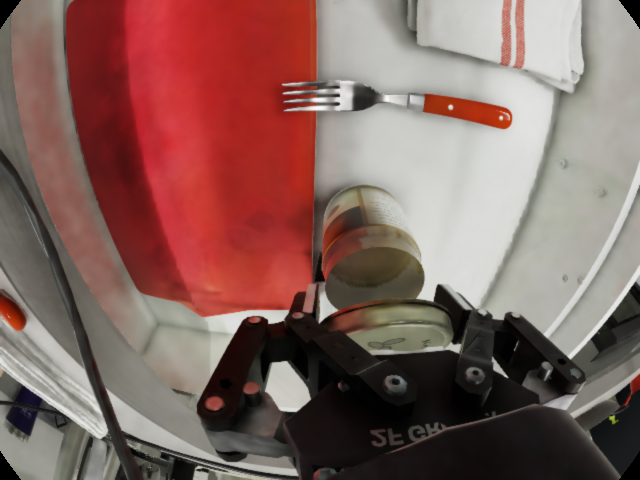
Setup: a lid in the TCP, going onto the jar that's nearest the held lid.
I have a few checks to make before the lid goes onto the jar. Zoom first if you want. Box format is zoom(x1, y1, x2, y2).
zoom(270, 190, 520, 440)
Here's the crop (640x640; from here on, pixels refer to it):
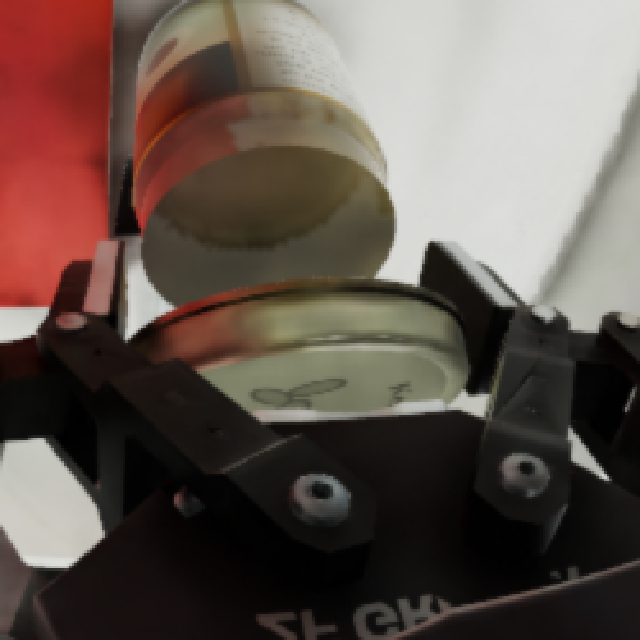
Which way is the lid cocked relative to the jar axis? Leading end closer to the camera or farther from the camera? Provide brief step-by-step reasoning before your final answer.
Leading end at (292, 364)
10 mm back along its center line: (296, 407)
If it were straight, that would be at (298, 403)
The difference has a component of 4.5 px farther from the camera
At about 2.35 px/mm, that's 4.5 / 2.35 = 1.9 mm
Its tail end leans asin(1.9 / 10) = 11° that way, so its leading end points closer to the camera
So: closer
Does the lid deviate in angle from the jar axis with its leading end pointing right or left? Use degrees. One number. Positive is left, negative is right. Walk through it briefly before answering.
Leading end at (292, 364)
10 mm back along its center line: (296, 407)
If it were straight, that would be at (298, 403)
The difference has a component of 2.7 px left
At about 4.84 px/mm, that's 2.7 / 4.84 = 0.6 mm
Its tail end leans asin(0.6 / 10) = 3° that way, so its leading end points right
So: -3
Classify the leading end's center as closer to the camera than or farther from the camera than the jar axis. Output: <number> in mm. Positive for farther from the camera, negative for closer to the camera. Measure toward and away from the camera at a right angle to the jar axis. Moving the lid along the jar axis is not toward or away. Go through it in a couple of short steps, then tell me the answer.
Leading end at (292, 364), jar at (270, 249)
Gap along the axis ≈ 39.0 mm
Pushed straight on, it lands at (271, 237)
Its miss has a component of 11.2 px closer to the camera
Scale that way ≈ 2.69 px/mm
Offset = 11.2 / 2.69 = 4.2 mm
So: -4.2
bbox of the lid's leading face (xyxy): [117, 275, 464, 420]
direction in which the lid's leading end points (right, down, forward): [0.03, -0.73, 0.68]
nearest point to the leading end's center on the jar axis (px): (290, 375)
